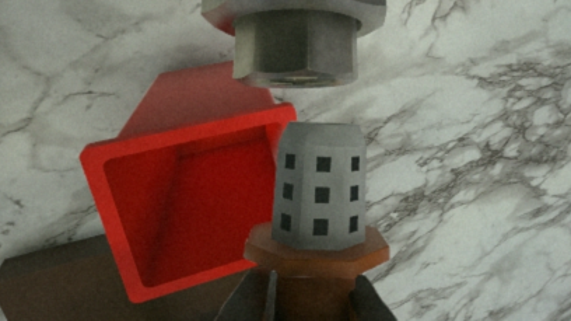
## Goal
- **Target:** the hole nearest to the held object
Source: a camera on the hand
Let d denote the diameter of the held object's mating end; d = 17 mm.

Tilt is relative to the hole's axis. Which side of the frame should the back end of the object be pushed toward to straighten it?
Right

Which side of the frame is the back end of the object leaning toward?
Left

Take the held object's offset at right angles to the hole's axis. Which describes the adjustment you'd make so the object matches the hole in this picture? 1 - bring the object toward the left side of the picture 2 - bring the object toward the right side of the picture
1

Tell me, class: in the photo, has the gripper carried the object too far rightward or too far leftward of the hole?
It has carried it too far rightward.
